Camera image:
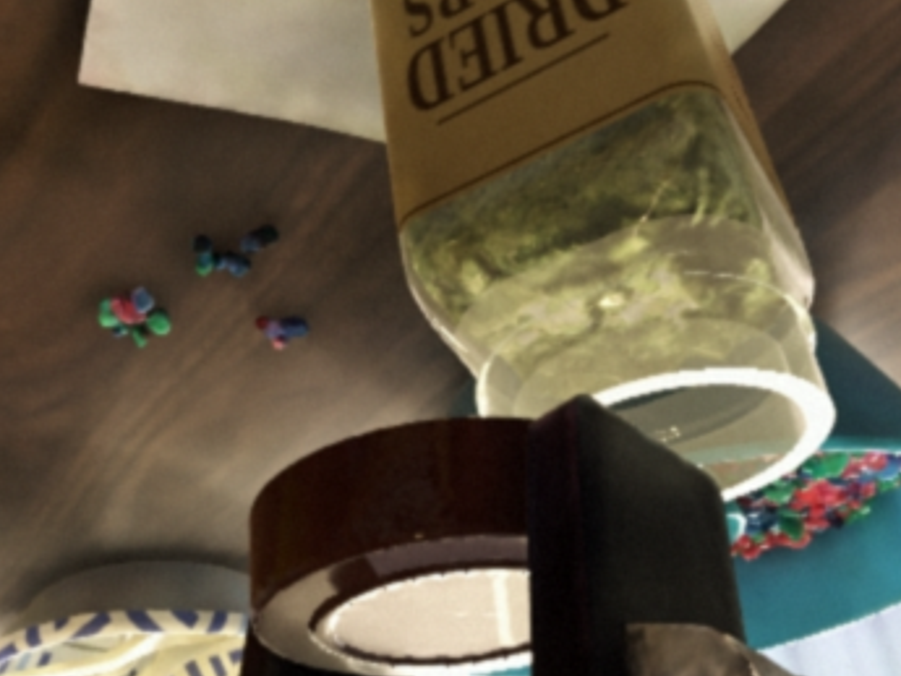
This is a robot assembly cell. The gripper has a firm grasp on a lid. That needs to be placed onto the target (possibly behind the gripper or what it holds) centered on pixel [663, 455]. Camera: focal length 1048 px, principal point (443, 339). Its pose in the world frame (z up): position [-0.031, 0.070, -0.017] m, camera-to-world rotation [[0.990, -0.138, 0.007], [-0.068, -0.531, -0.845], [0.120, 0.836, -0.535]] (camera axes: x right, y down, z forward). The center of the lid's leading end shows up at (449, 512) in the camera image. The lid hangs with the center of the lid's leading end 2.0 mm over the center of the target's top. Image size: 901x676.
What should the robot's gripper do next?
Move the lid 25.0 mm right. Then slide it straight on.
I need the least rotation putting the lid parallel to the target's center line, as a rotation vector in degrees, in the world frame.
[2, 2, 0]
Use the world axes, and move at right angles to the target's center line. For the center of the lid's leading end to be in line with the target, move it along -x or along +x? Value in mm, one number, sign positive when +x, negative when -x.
24.8
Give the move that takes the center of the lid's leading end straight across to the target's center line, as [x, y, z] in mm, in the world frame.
[24.8, 2.9, 0.0]
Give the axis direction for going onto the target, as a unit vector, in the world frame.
[0.00, 0.00, -1.00]
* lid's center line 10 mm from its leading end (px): (458, 596)
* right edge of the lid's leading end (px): (646, 481)
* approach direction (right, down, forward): [-0.12, -0.84, 0.54]
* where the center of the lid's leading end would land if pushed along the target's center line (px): (447, 496)
